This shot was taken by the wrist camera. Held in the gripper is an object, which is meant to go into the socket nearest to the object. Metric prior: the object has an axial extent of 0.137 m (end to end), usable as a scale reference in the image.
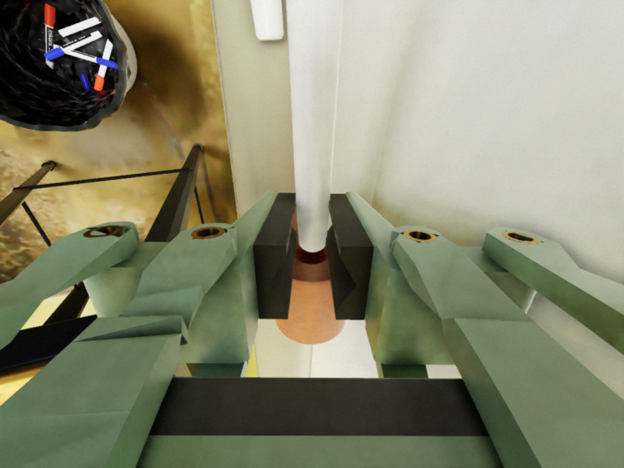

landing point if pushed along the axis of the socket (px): (312, 252)
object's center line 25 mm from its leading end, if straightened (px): (313, 192)
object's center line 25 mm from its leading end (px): (313, 198)
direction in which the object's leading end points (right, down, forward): [0.00, 0.71, 0.70]

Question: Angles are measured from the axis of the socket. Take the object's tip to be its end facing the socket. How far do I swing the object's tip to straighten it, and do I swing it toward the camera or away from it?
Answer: 11.1°, toward the camera
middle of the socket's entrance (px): (312, 251)
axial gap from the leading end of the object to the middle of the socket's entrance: 4.5 mm
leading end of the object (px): (312, 244)
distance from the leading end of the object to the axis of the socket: 0.2 mm
